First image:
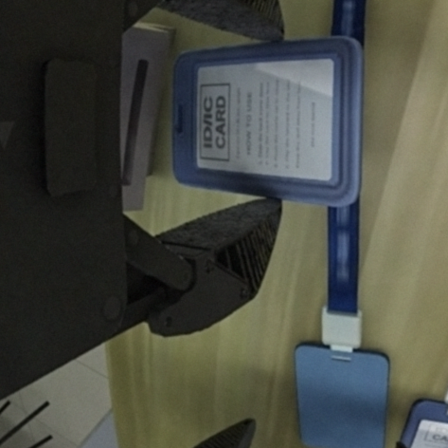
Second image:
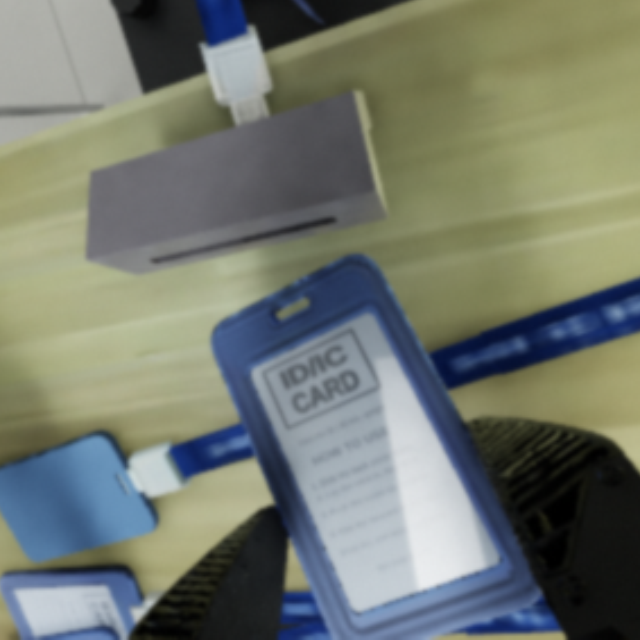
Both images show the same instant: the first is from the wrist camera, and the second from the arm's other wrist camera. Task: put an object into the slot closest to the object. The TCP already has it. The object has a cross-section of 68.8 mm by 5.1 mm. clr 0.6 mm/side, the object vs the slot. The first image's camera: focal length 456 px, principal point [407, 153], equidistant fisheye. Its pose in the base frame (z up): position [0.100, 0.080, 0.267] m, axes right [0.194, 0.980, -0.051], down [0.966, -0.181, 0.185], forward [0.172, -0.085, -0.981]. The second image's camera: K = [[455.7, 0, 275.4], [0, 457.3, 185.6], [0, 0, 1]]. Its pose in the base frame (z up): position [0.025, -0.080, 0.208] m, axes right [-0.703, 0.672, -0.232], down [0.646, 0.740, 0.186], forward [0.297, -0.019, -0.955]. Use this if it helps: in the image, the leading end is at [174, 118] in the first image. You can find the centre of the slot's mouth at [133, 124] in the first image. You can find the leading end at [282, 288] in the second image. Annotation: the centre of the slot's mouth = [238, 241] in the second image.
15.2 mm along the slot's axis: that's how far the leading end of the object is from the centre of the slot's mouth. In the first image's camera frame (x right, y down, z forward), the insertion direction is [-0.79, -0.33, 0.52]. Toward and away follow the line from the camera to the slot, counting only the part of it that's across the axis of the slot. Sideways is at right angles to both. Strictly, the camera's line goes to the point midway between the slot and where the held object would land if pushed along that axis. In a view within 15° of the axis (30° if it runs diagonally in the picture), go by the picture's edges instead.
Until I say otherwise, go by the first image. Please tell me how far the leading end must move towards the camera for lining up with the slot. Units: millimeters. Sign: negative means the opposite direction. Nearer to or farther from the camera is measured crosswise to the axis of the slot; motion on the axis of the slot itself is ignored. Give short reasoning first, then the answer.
The first image: leading end at [174, 118], slot at [133, 124]
The second image: leading end at [282, 288], slot at [238, 241]
Let g be the gap along the axis, d the offset away from the first image's camera, and s the offset downward in the first image
s ≈ -15.6 mm
In the first image it looks 15.5 mm out along the axis: 0.45 g + 0.89 d + 0.06 s = 15.5
In the second image it looks 18.3 mm out along the axis: 0.95 g + 0.3 d - 0.04 s = 18.3
Solving: g = 15.2 mm, d = 10.8 mm
So: 10.8
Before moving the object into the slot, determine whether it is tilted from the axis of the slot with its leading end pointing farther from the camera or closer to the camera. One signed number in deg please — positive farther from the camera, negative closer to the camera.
-4
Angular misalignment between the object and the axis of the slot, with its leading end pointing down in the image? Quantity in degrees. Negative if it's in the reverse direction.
20
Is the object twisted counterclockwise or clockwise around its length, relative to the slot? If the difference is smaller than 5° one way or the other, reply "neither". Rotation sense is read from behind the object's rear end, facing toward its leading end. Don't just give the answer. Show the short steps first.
Across its leading end, its midline runs from [175, 175] to [175, 60]
Matched to the slot, that would run from [174, 175] to [176, 60]
So it's rolled about 1° counterclockwise
So: neither
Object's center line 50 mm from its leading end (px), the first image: [243, 119]
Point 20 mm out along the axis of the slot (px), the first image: [146, 135]
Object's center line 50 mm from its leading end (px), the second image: [348, 427]
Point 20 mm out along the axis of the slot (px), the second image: [244, 299]
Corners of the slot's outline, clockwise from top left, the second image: [147, 260], [333, 216], [338, 221], [157, 263]
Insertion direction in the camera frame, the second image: [-0.12, -0.91, 0.41]
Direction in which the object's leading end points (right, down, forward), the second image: [-0.44, -0.86, 0.26]
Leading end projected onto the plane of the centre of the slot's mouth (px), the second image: [277, 248]
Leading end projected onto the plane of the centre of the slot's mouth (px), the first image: [162, 110]
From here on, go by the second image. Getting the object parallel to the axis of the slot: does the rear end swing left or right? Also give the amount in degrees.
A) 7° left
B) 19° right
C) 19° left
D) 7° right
C
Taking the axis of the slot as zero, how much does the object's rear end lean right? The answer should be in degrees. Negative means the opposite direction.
19
